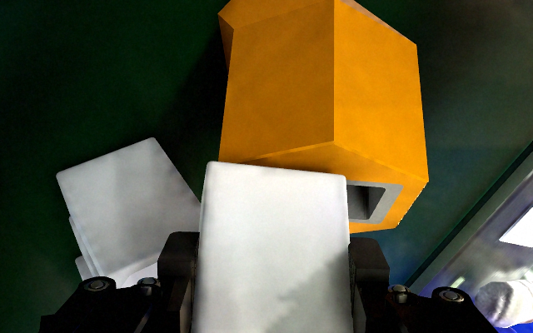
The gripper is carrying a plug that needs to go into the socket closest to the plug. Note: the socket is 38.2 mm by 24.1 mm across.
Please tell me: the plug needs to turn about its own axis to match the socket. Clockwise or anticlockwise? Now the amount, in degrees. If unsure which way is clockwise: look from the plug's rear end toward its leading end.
7° anticlockwise
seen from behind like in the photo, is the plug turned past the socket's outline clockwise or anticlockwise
clockwise
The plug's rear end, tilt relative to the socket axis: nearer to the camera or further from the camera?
Nearer
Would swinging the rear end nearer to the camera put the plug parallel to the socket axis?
No
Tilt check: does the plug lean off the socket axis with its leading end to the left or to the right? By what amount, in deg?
2° left
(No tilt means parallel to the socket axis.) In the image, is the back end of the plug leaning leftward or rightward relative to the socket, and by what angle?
Rightward, 2°
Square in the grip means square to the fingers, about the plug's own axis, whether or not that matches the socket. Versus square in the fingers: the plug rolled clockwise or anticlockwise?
Clockwise
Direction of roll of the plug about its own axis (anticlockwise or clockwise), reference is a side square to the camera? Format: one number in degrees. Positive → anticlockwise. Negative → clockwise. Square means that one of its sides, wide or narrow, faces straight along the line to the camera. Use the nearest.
-10
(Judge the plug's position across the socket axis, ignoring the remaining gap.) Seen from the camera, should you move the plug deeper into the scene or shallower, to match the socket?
Deeper
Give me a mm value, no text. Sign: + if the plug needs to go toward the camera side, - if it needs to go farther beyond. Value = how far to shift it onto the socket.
-16.9
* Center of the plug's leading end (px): [270, 186]
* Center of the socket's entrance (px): [315, 200]
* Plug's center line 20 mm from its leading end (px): [269, 254]
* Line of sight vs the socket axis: 65°
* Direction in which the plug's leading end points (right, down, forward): [0.02, -0.86, 0.52]
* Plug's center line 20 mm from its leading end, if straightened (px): [266, 255]
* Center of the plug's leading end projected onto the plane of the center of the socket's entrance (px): [271, 172]
